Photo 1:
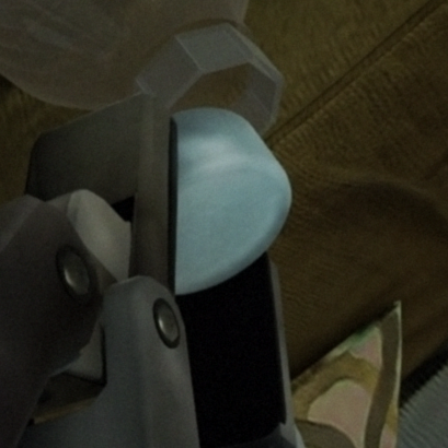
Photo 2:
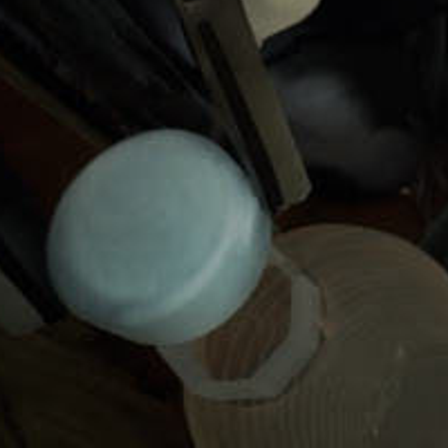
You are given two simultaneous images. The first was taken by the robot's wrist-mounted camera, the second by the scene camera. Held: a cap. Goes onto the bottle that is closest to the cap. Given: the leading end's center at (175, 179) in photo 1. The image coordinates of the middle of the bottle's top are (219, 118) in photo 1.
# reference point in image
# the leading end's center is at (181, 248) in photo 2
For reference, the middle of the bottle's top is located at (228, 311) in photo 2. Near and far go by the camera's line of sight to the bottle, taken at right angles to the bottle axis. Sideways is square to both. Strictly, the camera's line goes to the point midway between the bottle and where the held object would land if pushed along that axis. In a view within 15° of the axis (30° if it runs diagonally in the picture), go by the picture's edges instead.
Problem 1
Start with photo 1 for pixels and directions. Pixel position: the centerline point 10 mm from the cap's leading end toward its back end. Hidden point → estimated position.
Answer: (202, 221)

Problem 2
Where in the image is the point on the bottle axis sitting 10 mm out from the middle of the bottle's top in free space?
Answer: (248, 157)

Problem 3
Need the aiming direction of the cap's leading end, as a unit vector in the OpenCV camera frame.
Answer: [-0.41, -0.69, 0.60]

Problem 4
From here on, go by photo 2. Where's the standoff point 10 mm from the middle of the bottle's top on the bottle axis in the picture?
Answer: (198, 294)

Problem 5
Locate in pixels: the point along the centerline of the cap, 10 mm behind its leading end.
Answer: (148, 225)

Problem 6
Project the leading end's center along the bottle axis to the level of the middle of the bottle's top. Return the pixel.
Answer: (193, 256)

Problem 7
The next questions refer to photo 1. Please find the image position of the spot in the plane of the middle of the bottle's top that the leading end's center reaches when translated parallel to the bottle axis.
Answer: (165, 163)

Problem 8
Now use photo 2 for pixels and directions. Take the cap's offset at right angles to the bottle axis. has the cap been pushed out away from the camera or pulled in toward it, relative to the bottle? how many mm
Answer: pushed out away from the camera, 11 mm

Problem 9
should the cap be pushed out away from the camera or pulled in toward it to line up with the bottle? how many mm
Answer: pulled in toward the camera, 11 mm

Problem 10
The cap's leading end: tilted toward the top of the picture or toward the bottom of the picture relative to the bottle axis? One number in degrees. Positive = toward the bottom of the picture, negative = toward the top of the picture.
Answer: 1

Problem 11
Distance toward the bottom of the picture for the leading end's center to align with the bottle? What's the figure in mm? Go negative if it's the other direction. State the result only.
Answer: 4
